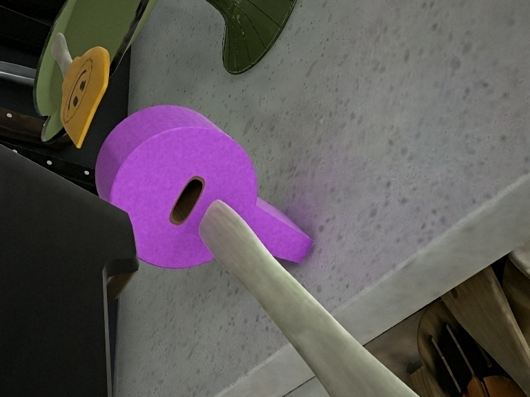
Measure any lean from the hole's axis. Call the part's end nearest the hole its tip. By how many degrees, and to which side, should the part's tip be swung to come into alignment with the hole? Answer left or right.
3 degrees, left
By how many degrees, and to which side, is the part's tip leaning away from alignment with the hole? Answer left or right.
3 degrees, right
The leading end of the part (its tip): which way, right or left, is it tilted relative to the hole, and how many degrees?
Right, 3°
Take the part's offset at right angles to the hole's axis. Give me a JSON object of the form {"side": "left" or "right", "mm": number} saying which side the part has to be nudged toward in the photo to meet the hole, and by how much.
{"side": "left", "mm": 5}
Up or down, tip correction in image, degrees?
Up 6°
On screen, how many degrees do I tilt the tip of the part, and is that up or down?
6°, up
